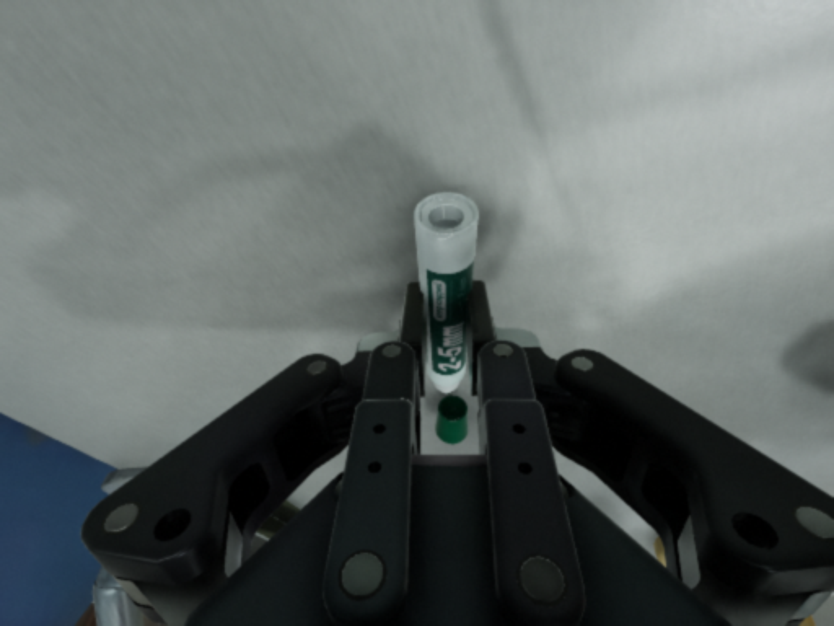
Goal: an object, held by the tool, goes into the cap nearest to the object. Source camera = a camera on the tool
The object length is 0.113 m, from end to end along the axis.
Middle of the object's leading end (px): (448, 390)
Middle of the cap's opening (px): (452, 407)
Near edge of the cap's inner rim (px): (452, 419)
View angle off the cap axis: 30°
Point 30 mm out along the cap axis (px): (454, 375)
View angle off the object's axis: 26°
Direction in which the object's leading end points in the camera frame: [0.06, 0.59, 0.81]
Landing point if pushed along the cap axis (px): (447, 407)

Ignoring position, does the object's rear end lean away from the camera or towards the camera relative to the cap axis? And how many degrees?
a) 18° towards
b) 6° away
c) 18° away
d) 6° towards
d

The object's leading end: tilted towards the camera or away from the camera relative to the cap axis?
Away

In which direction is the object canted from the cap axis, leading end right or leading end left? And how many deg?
0°

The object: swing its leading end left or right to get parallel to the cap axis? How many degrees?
0°
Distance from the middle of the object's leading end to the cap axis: 0.27 cm
